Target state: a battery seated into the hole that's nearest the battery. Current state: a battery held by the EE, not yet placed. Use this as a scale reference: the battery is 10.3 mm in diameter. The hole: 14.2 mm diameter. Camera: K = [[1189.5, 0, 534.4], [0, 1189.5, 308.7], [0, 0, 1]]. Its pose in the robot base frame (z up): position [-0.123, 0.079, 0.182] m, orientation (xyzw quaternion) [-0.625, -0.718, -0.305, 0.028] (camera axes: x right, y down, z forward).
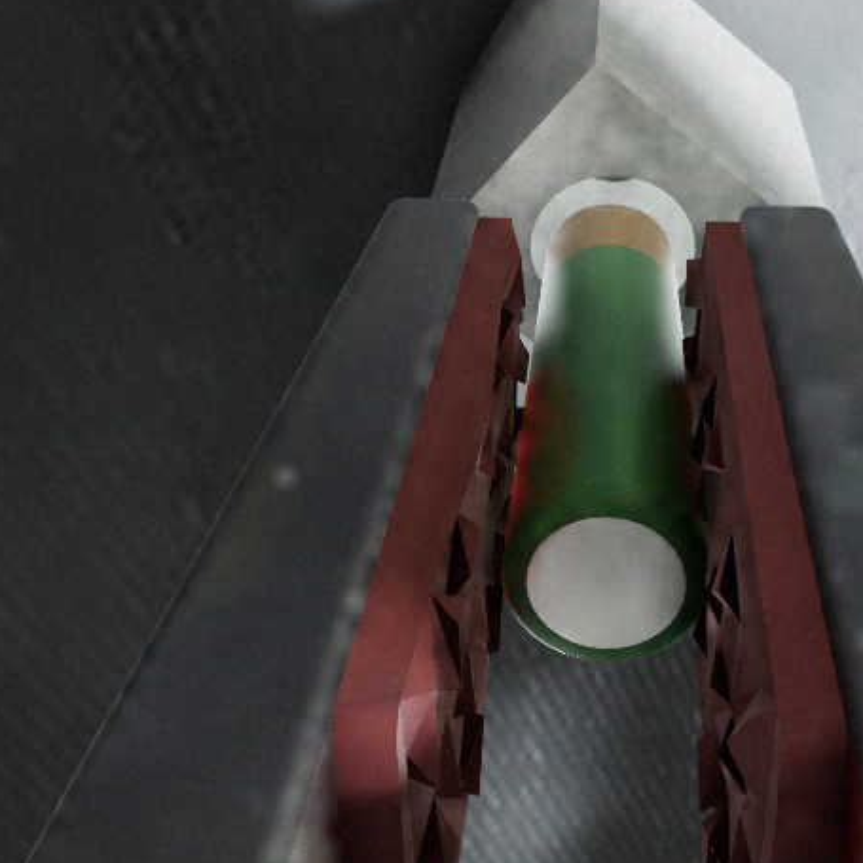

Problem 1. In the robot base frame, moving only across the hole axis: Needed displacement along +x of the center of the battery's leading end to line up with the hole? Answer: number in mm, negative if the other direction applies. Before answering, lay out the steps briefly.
Move right ≈ 0.2 mm, along [-0.21, 0.85, 0.48]
Move to the far side ≈ 2.2 mm, along [0.95, 0.30, -0.10]
x: 0.2 × -0.21 + 2.2 × 0.95 = 2.0 mm
So: 2.0

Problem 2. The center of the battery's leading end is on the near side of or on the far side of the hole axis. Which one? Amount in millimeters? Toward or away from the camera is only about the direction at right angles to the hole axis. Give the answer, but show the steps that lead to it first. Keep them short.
Leading end at (609, 255), hole at (612, 249)
Gap along the axis ≈ 4.7 mm
Pushed straight in, it lands at (610, 227)
Its miss has a component of 21.7 px to the near side
Scale that way ≈ 10.09 px/mm
Offset = 21.7 / 10.09 = 2.2 mm
So: Near side, 2.2 mm

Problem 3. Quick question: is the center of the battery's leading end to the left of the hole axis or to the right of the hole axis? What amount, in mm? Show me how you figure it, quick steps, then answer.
Leading end at (609, 255), hole at (612, 249)
Gap along the axis ≈ 4.7 mm
Pushed straight in, it lands at (610, 227)
Its miss has a component of 2.7 px left
Scale that way ≈ 11.64 px/mm
Offset = 2.7 / 11.64 = 0.2 mm
So: Left, 0.2 mm

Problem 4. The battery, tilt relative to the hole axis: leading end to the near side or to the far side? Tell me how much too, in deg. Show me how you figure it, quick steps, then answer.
If it were straight, the battery would be seen about 31° from end-on
It's seen about 21° from end-on
Its back end leans 31 - 21 = 10° to the near side, so its leading end points to the far side
So: Far side, 10°

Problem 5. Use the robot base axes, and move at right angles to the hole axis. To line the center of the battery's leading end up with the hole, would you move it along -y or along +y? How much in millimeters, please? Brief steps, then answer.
Move right ≈ 0.2 mm, along [-0.21, 0.85, 0.48]
Move to the far side ≈ 2.2 mm, along [0.95, 0.30, -0.10]
y: 0.2 × 0.85 + 2.2 × 0.3 = 0.8 mm
So: +y, 0.8 mm

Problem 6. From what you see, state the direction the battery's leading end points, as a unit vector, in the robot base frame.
[-0.07, 0.47, -0.88]

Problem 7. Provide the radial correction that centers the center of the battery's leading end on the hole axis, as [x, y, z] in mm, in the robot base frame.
[2.0, 0.8, -0.1]
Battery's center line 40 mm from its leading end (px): (606, 533)
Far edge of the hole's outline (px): (610, 317)
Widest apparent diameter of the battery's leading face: 121 px
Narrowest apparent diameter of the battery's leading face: 112 px
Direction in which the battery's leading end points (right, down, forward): [0.06, -0.40, 0.91]
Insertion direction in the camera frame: [0.07, -0.55, 0.83]
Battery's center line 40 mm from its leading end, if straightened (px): (599, 631)
